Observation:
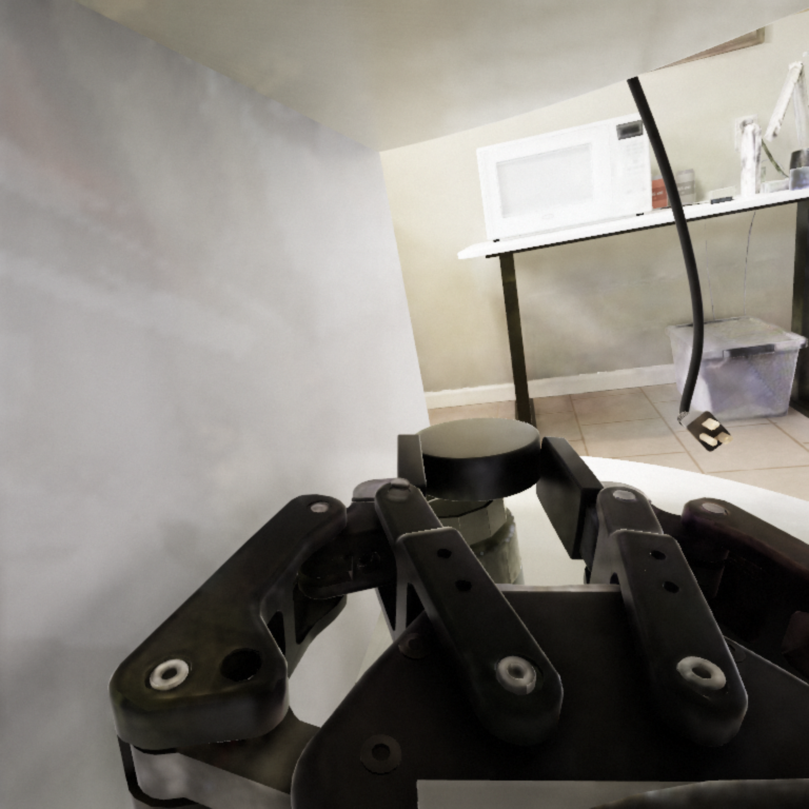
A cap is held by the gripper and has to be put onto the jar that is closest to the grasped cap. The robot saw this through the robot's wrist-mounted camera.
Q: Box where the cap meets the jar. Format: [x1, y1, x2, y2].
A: [350, 320, 620, 590]
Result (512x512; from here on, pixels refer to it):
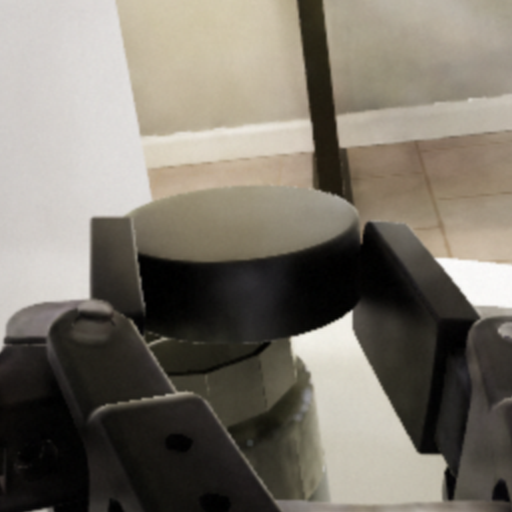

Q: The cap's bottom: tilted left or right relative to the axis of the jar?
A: Left

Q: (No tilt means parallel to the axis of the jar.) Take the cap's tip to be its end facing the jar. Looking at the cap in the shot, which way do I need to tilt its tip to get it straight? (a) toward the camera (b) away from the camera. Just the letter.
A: b

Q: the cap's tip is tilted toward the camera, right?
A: yes
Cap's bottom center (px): [238, 293]
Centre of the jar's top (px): [186, 322]
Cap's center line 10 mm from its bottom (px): [233, 242]
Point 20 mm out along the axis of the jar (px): [169, 223]
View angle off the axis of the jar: 63°
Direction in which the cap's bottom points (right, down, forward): [0.12, 0.96, 0.24]
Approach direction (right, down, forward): [0.18, 0.94, 0.30]
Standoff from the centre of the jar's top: 4.5 mm
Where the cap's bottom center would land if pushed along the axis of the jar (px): [241, 315]
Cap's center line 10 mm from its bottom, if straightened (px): [230, 243]
